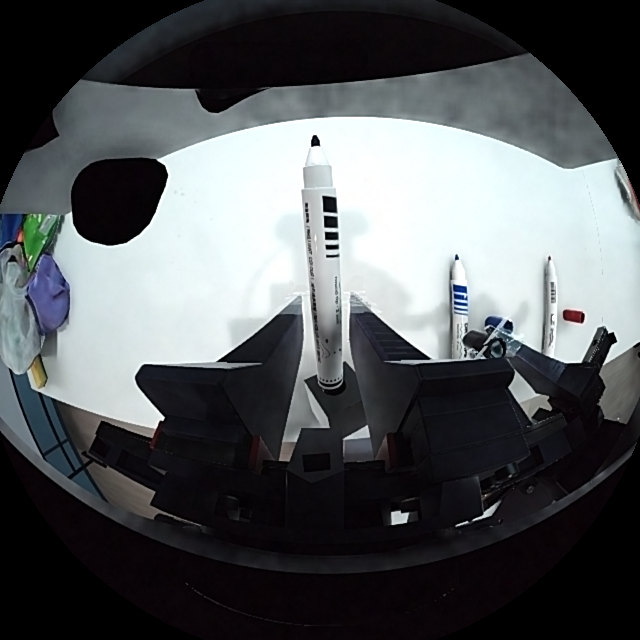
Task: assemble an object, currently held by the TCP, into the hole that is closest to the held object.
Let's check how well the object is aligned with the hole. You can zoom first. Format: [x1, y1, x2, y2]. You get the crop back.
[240, 280, 400, 440]
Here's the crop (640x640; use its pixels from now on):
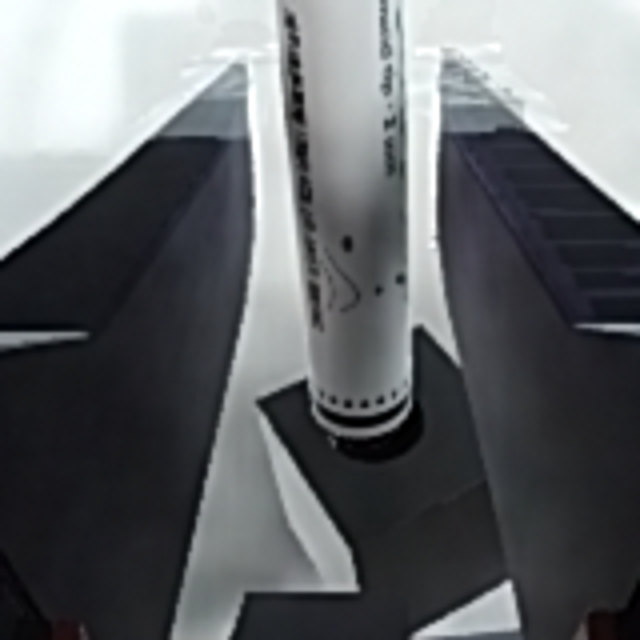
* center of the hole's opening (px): [376, 423]
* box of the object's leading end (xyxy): [322, 394, 401, 451]
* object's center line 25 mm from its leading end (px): [355, 301]
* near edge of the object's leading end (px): [366, 451]
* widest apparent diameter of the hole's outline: 98 px
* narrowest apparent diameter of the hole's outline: 75 px
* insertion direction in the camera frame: [0.13, 0.81, 0.57]
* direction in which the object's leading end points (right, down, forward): [0.06, 0.85, 0.52]
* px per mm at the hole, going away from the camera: 4.5
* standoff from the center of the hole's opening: 12 mm
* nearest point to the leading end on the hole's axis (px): [370, 379]
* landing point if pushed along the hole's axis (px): [369, 465]
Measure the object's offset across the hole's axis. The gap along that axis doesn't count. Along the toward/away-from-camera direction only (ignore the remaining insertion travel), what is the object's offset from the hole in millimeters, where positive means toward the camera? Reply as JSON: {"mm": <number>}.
{"mm": 9}
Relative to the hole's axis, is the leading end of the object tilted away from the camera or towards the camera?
towards
